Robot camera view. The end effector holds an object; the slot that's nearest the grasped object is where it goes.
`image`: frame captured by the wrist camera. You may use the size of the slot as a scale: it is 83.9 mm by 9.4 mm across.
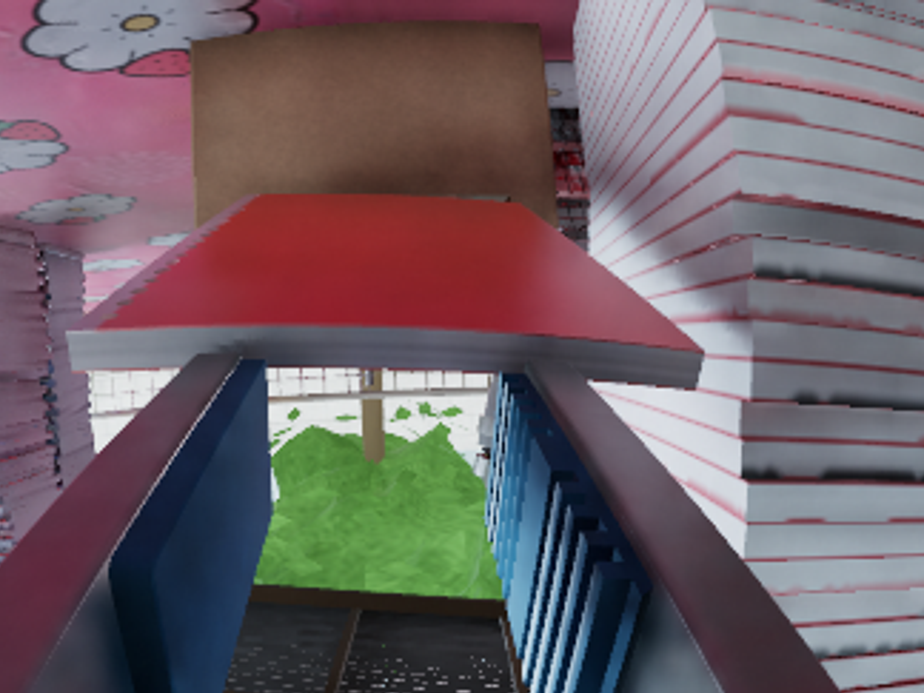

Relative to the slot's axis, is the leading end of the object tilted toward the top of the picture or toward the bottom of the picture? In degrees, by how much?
up, 20°

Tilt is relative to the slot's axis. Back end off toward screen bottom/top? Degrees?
Toward screen bottom, 20°

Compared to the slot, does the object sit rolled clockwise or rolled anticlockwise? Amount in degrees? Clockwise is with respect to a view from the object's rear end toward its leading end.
clockwise, 5°

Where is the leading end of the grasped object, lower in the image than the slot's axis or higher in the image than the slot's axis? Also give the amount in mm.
lower, 0.5 mm

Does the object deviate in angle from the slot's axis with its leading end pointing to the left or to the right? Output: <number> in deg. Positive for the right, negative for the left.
0

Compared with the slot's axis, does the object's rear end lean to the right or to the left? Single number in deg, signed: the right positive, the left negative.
0

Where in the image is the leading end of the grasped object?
(382, 204)

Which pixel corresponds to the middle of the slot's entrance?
(377, 212)

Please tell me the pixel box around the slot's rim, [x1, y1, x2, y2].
[243, 195, 511, 236]

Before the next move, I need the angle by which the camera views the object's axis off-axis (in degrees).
8°

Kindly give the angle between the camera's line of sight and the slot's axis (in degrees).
12°

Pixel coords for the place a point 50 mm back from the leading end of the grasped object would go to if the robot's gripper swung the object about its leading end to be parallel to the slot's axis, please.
(384, 158)

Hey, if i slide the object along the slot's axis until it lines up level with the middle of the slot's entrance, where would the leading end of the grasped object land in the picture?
(382, 213)
